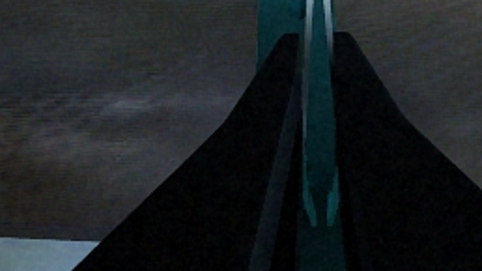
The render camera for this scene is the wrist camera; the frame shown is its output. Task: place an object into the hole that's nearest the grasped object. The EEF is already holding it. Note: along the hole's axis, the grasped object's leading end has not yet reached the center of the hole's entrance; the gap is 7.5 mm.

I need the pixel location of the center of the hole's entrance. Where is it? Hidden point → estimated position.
(306, 190)
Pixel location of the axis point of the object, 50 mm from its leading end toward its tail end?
(317, 24)
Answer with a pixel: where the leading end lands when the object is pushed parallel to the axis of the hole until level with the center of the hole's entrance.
(321, 238)
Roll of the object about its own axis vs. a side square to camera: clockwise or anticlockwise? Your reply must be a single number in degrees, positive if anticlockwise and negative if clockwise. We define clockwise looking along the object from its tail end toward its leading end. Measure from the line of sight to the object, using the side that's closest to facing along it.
+1
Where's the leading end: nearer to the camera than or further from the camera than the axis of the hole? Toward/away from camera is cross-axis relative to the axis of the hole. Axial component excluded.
Nearer
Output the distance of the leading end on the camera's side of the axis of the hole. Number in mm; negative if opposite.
+10.5
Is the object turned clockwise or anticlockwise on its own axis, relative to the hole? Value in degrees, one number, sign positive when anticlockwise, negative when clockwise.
-2
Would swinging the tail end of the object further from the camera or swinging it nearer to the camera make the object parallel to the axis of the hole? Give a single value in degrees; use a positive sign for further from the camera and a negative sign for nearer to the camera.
-8
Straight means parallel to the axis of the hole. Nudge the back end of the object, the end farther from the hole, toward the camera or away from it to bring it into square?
Toward the camera
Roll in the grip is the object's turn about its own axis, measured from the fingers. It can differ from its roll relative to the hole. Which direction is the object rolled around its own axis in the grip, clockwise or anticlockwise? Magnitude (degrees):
Anticlockwise, 1°
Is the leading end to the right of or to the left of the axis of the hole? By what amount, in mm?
Right, 3.1 mm
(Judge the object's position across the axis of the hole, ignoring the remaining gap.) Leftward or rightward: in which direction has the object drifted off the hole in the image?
Rightward
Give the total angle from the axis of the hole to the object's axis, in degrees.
8°
